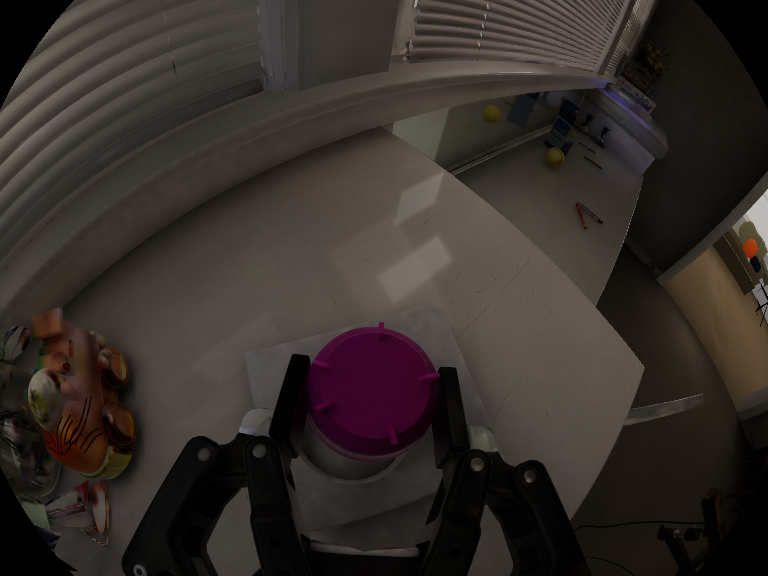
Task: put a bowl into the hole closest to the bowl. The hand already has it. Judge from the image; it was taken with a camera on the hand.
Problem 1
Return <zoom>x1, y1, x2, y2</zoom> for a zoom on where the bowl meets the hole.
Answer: <zoom>180, 250, 490, 560</zoom>
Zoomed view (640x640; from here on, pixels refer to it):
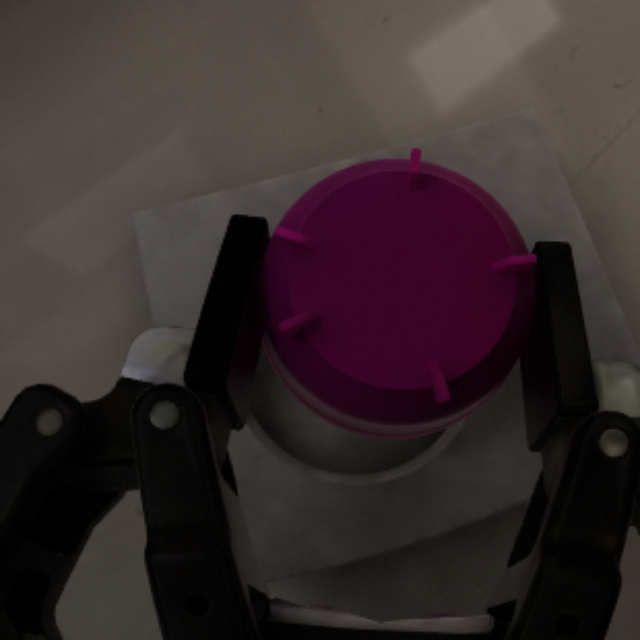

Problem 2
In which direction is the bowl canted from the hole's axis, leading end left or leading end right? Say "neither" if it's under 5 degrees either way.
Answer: neither

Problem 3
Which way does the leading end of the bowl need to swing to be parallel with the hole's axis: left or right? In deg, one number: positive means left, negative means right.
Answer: +1

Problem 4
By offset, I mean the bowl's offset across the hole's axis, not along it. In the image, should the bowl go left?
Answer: Yes

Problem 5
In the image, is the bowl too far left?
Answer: No

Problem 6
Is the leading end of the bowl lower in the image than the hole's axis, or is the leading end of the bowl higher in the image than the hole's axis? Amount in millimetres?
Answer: higher, 12.6 mm

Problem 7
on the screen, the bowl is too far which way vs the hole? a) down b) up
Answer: b

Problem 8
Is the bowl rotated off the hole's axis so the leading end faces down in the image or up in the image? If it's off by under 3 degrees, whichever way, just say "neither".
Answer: neither

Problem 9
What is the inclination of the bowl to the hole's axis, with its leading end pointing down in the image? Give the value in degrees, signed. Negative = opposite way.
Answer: +1

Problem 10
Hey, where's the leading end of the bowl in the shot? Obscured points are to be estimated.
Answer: (393, 304)

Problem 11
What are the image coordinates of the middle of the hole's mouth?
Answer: (354, 363)

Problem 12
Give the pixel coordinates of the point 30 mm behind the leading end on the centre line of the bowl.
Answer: (403, 277)

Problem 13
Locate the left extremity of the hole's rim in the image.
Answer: (229, 354)

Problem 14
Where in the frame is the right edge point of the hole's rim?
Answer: (478, 364)

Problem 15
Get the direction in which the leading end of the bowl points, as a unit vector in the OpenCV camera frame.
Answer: [-0.10, 0.51, 0.86]

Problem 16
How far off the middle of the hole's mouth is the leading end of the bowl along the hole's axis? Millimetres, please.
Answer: Hard to tell when looking along the axis: probably 11 to 28 mm. A look from the side would settle it.

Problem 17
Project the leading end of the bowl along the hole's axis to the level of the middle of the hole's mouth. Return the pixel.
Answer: (386, 316)
